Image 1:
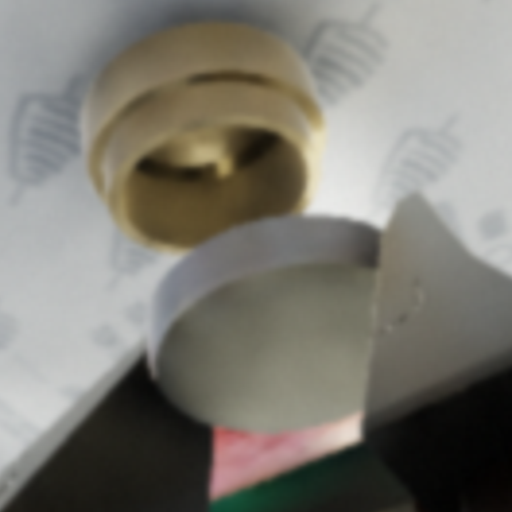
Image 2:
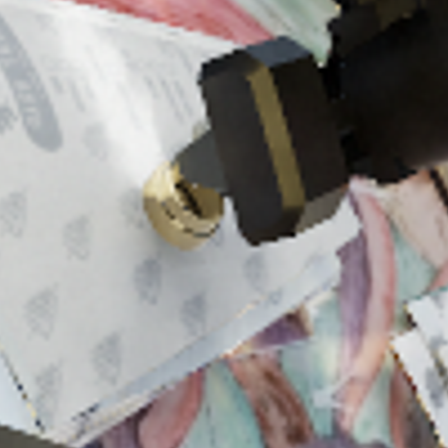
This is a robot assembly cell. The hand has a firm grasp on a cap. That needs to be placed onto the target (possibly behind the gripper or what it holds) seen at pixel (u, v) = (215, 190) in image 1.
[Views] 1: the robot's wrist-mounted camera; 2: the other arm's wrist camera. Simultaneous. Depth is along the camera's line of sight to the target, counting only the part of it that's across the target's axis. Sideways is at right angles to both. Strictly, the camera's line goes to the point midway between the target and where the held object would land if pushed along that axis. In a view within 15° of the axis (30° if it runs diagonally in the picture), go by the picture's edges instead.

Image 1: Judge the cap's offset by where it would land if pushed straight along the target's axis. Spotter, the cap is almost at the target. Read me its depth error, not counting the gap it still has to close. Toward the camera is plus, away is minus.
+3.8 mm
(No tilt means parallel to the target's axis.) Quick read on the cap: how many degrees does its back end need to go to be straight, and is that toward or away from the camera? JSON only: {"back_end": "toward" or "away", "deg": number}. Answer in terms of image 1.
{"back_end": "away", "deg": 6}
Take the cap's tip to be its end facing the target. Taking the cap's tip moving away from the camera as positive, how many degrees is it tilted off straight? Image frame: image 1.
6°
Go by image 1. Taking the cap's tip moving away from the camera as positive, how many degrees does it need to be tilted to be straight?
-6°
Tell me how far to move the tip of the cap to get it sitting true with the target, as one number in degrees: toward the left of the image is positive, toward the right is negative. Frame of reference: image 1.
2°
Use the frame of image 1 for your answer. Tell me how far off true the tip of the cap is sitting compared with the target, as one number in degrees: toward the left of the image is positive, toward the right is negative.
-2°
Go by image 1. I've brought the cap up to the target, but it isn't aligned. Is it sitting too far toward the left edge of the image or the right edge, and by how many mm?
The right edge, 6.1 mm
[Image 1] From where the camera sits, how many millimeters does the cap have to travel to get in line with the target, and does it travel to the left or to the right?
6.1 mm, to the left
